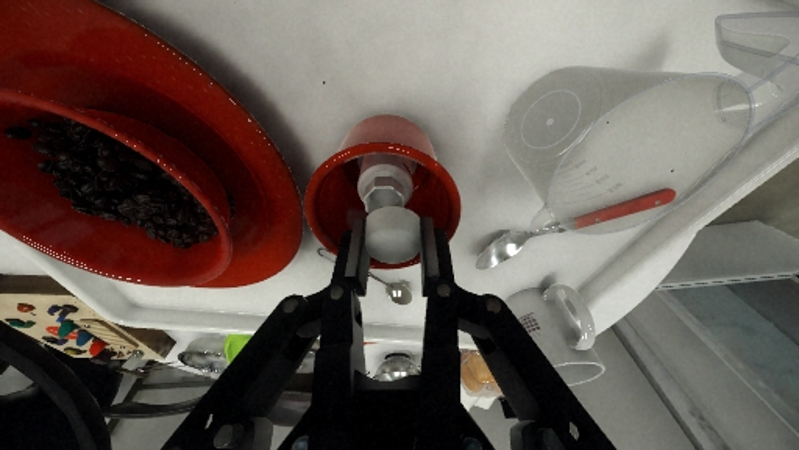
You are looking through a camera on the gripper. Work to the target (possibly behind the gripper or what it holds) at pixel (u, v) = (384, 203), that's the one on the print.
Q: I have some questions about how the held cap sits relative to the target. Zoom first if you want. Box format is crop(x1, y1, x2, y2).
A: crop(340, 140, 500, 300)
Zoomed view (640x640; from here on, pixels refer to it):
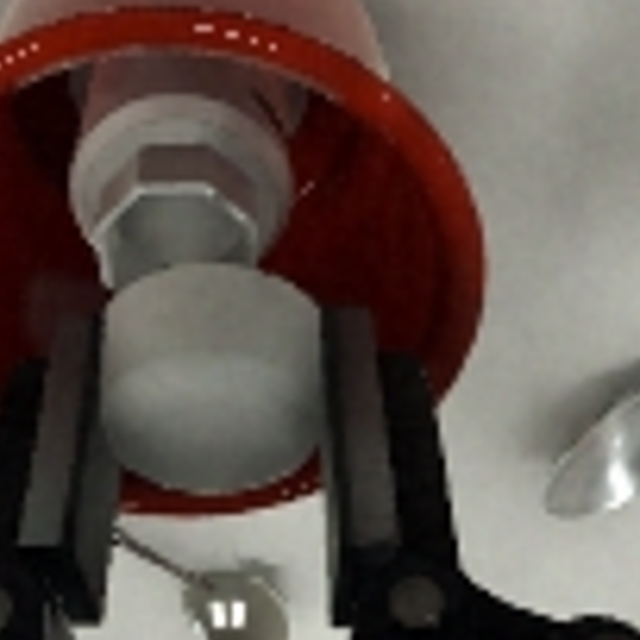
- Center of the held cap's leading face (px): (213, 343)
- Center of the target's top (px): (179, 254)
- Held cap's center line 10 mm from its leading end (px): (211, 402)
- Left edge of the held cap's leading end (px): (98, 338)
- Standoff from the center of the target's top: 19.2 mm
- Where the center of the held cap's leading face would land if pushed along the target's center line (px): (215, 264)
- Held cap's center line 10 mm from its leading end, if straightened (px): (212, 392)

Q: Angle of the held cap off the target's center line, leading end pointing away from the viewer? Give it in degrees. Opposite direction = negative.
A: -11

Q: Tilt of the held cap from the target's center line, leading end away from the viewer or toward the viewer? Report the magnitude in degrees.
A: Toward, 11°

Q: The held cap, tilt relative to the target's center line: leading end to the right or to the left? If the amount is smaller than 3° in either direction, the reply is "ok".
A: ok

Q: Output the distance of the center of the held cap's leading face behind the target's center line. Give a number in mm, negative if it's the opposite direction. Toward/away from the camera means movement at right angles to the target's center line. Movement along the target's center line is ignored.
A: 1.6
